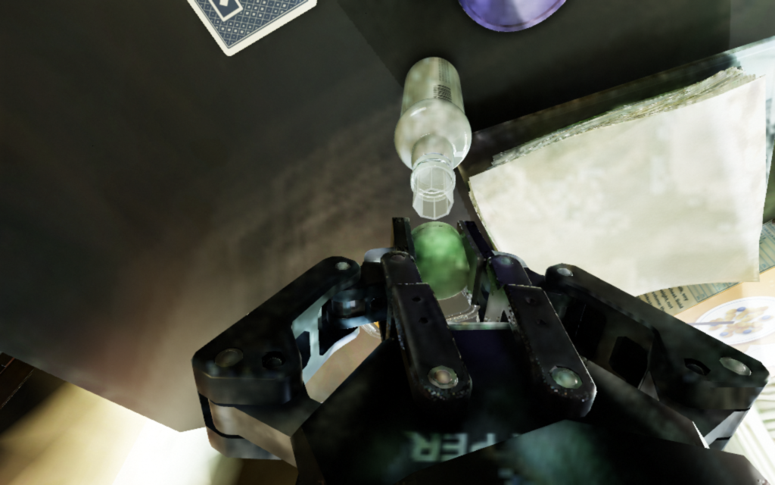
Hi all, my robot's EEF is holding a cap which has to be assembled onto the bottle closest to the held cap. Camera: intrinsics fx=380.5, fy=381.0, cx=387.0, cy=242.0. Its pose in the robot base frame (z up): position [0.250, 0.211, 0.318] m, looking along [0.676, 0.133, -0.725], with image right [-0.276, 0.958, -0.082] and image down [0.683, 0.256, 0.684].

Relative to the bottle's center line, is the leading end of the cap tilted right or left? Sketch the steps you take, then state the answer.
Leading end at (433, 244)
20 mm back along its center line: (438, 274)
If it were straight, that would be at (433, 278)
The difference has a component of 5.4 px right
At about 2.48 px/mm, that's 5.4 / 2.48 = 2.2 mm
Its rear end leans asin(2.2 / 20) = 6° that way, so its leading end points left
So: left
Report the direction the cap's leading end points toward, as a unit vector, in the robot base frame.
[0.14, -0.06, -0.99]
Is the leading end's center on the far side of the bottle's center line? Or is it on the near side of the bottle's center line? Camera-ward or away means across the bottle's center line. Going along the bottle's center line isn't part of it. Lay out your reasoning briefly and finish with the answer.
Leading end at (433, 244), bottle at (432, 204)
Gap along the axis ≈ 31.3 mm
Pushed straight on, it lands at (432, 201)
Its miss has a component of 2.5 px to the near side
Scale that way ≈ 1.58 px/mm
Offset = 2.5 / 1.58 = 1.6 mm
So: near side
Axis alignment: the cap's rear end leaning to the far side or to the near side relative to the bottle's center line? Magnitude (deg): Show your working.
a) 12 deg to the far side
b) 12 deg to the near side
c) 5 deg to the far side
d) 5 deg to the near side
If it were straight, the cap would be seen about 43° from end-on
It's seen about 38° from end-on
Its rear end leans 43 - 38 = 5° to the near side, so its leading end points to the far side
So: d
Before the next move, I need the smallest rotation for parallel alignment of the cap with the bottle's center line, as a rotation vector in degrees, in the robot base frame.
[4, 8, 0]
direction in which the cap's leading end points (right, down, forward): [-0.02, -0.60, 0.80]
